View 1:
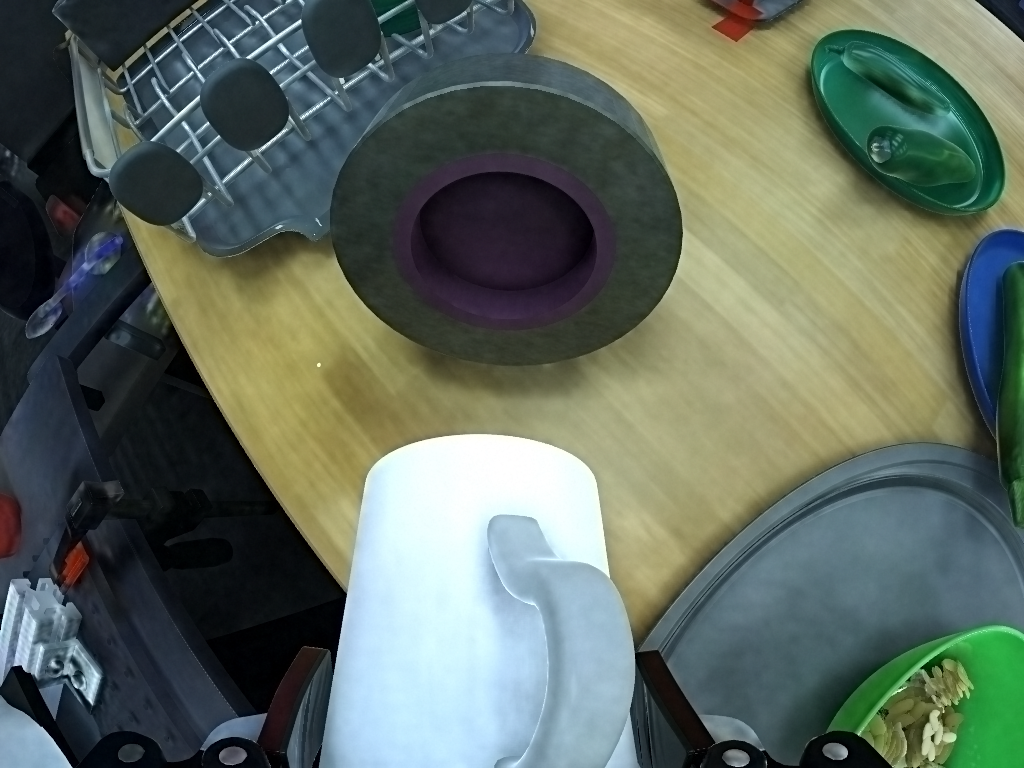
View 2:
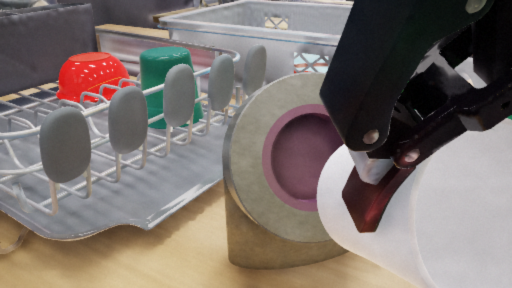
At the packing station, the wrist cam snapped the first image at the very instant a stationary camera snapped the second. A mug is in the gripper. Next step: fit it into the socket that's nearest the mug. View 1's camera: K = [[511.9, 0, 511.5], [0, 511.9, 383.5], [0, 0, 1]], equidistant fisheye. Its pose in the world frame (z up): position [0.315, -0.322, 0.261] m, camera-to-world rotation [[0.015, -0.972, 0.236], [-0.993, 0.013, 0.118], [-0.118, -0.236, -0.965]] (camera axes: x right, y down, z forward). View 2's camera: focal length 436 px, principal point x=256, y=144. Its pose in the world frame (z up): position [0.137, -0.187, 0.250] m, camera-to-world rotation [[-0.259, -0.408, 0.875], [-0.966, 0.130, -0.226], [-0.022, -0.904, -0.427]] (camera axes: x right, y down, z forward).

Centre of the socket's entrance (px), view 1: x=502, y=253
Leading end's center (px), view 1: x=480, y=495
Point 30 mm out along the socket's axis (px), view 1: x=495, y=312
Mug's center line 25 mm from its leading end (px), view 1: x=480, y=581
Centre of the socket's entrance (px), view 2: x=314, y=157
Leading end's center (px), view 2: x=368, y=194
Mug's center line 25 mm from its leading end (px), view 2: x=397, y=199
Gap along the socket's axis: 83.0 mm
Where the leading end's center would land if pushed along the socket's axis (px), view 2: x=314, y=181
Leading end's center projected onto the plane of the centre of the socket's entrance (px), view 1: x=502, y=289

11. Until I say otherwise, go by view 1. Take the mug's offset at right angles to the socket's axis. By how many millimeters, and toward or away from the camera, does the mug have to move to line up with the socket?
17.3 mm toward the camera.

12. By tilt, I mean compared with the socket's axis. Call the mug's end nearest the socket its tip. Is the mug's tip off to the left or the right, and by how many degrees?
The left, 5°

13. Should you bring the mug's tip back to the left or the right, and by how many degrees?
The right, 5°

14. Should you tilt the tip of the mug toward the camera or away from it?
toward
